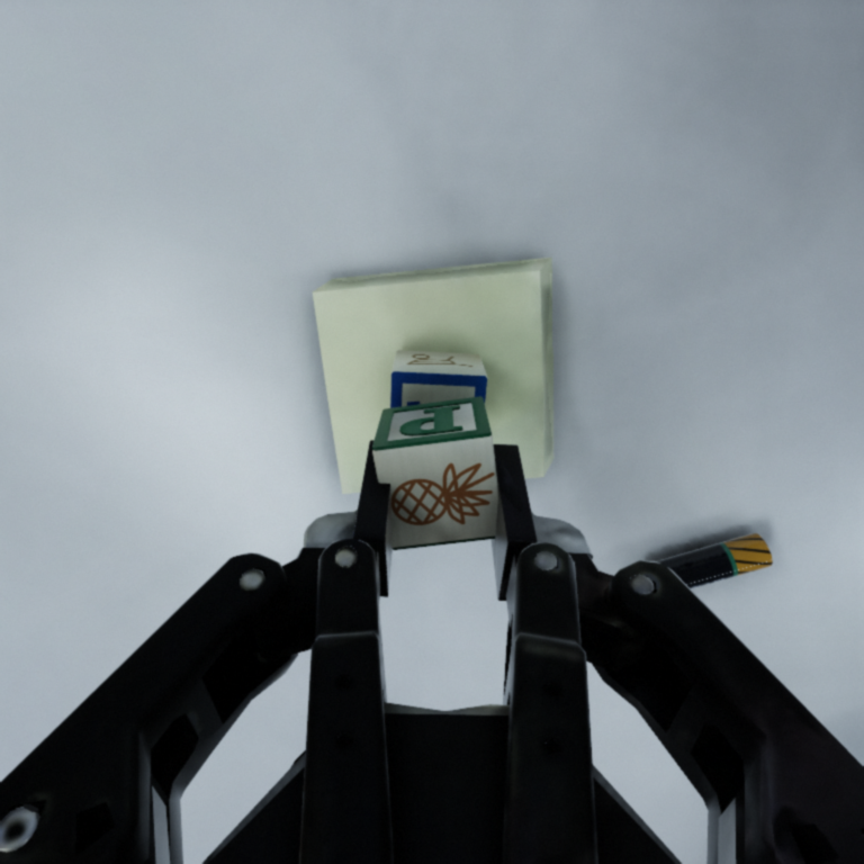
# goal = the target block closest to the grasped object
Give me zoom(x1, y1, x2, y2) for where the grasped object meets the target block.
zoom(340, 360, 530, 550)
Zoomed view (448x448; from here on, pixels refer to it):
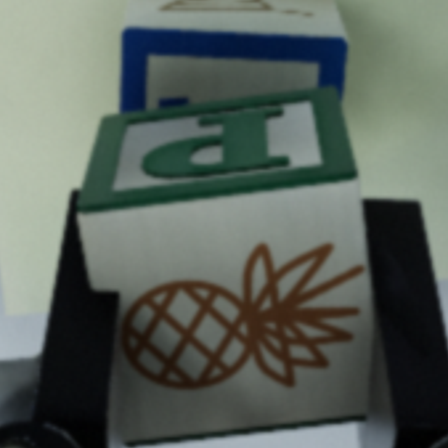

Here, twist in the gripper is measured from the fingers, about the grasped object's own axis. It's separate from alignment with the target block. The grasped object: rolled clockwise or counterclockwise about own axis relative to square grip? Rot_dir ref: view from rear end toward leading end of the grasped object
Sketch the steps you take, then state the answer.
Across its leading end, its midline runs from [120, 223] to [349, 194]
Square in the fingers, that would run from [118, 206] to [350, 211]
So it's rolled about 9° counterclockwise
Final answer: counterclockwise

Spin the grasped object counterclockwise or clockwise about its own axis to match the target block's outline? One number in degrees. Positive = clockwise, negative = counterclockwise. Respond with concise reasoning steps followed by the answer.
Across its leading end, its midline runs from [120, 223] to [349, 194]
Matched to the target block, that would run from [118, 203] to [349, 214]
So it's rolled about 11° counterclockwise
Final answer: 11

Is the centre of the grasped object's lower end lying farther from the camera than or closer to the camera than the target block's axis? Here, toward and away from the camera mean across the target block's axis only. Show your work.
Leading end at [234, 208], target block at [229, 139]
Gap along the axis ≈ 10.1 mm
Pushed straight on, it lands at [233, 178]
Its miss has a component of 39.2 px farther from the camera
Scale that way ≈ 6.96 px/mm
Offset = 39.2 / 6.96 = 5.6 mm
Final answer: farther

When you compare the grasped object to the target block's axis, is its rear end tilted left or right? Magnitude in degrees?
left, 1 deg
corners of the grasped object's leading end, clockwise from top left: [100, 115], [337, 84], [361, 297], [138, 324]
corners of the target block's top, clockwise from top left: [120, 27], [349, 36], [331, 245], [116, 237]
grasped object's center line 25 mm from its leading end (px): [234, 298]
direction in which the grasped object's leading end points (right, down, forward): [0.01, -0.36, 0.93]
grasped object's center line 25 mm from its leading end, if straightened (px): [238, 299]
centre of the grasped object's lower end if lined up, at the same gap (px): [230, 167]
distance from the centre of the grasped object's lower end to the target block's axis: 5.6 mm
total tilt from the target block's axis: 1 deg
